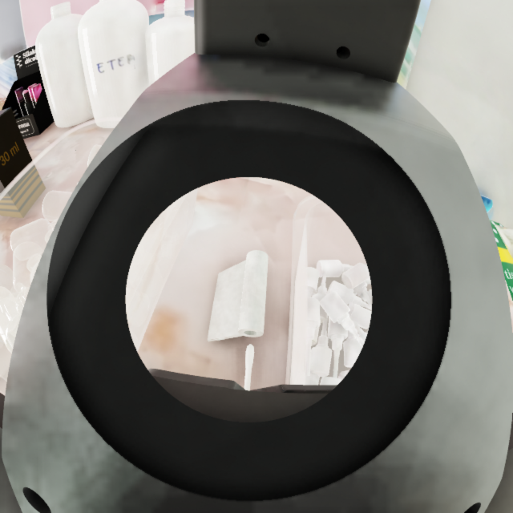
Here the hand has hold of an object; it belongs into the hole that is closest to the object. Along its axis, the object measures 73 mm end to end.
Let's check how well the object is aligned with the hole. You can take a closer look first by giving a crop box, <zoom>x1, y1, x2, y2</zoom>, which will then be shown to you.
<zoom>210, 320, 310, 420</zoom>
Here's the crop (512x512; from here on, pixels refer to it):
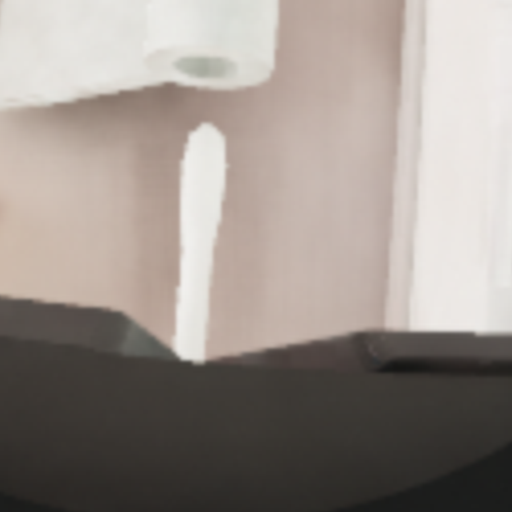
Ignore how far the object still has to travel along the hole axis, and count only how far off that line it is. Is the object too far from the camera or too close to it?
Too far from the camera, by 4.8 mm.
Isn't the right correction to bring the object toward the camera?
Yes
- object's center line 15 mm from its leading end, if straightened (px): (195, 270)
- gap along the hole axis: 4.6 mm
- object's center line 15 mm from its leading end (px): (196, 270)
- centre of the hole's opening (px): (208, 67)
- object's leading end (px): (207, 126)
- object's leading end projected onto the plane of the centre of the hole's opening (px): (211, 83)
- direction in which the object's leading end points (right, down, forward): [0.07, -0.80, 0.59]
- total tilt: 0 deg
